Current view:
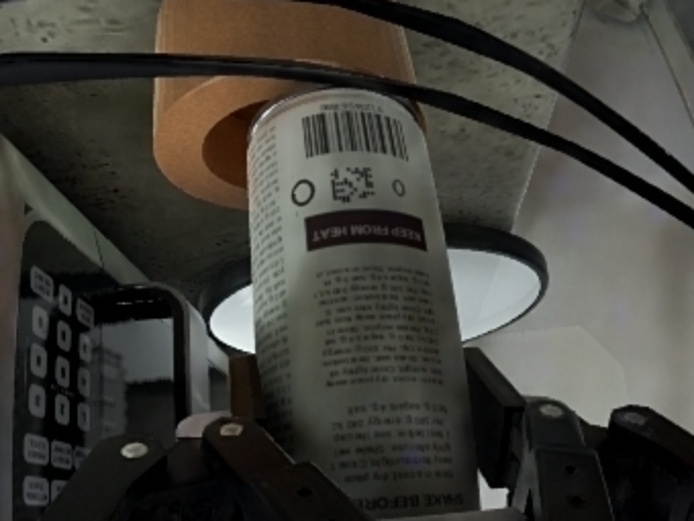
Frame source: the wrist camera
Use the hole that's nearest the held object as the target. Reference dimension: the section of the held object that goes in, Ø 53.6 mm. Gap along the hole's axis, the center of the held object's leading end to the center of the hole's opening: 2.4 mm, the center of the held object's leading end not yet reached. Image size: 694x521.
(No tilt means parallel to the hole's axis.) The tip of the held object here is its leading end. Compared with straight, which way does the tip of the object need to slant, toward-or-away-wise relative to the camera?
Toward the camera
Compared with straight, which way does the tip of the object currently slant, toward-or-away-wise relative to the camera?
Away from the camera
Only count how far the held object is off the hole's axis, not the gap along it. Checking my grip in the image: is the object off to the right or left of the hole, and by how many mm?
Right, 14.0 mm
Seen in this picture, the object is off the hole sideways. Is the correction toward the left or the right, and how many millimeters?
Toward the left, 14.0 mm
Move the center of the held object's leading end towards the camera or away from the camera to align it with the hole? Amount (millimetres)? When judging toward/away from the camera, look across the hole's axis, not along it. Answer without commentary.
9.8 mm away
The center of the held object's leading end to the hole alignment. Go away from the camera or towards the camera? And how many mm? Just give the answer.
9.8 mm away
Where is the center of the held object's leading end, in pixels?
[334, 135]
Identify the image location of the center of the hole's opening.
[290, 150]
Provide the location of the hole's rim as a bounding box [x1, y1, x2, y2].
[202, 96, 378, 193]
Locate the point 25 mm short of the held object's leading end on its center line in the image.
[342, 204]
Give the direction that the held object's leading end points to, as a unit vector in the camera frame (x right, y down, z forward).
[-0.03, -0.94, 0.33]
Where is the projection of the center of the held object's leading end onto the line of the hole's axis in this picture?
[291, 156]
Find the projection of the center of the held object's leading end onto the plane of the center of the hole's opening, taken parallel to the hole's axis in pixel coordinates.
[333, 128]
